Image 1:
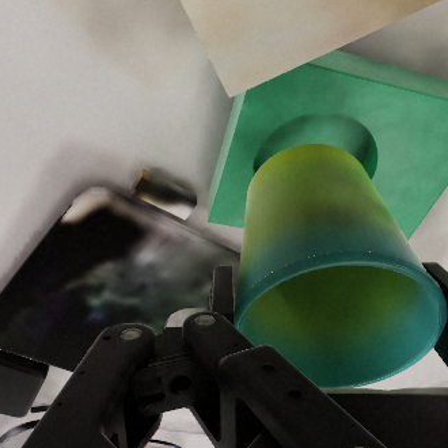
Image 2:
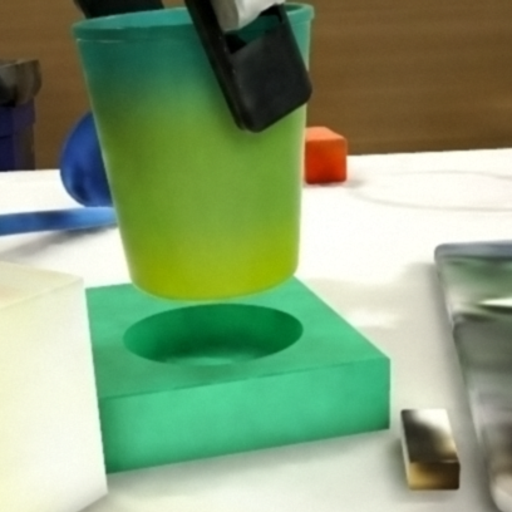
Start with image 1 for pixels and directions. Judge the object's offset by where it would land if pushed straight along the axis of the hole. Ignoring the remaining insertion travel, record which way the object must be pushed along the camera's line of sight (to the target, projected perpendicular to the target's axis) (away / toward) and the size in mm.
Away, 3.8 mm
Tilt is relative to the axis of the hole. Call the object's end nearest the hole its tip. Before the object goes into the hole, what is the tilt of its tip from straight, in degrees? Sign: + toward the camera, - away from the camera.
-3°
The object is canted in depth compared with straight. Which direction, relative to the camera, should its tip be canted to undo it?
Toward the camera
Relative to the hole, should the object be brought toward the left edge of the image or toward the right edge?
It should be brought toward the right edge.
